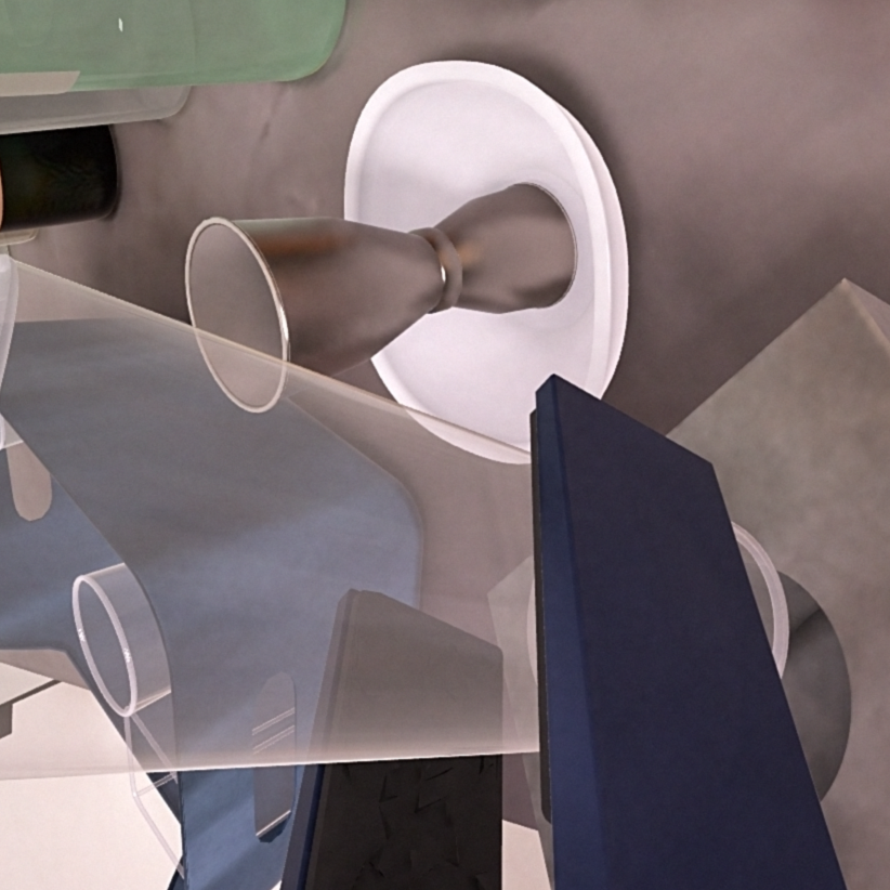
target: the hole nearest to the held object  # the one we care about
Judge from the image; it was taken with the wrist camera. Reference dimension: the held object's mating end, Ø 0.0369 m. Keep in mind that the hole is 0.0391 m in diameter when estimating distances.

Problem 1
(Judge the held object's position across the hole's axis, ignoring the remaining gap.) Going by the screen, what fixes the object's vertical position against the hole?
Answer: Bring it lower
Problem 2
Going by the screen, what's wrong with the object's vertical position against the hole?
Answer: It's high
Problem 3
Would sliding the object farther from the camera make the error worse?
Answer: Yes
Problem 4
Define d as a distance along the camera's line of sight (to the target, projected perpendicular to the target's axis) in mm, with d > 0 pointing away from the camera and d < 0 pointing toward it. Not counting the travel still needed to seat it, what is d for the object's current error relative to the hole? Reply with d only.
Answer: 2.2
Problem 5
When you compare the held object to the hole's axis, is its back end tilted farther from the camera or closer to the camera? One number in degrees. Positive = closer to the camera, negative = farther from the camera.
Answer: 0
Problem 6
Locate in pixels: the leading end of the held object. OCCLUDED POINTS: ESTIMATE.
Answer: (698, 627)
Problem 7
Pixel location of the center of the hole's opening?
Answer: (736, 692)
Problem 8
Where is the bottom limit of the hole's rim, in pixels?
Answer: (723, 833)
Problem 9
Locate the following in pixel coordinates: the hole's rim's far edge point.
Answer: (644, 673)
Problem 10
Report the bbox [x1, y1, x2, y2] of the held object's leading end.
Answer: [620, 516, 791, 749]
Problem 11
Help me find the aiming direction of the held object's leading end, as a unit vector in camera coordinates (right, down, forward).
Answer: [0.77, 0.29, 0.57]
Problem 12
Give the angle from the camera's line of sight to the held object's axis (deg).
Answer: 41°
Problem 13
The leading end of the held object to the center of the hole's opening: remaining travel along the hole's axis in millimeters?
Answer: 7.7 mm
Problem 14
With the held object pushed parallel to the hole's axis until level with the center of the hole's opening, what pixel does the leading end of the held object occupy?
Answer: (730, 634)
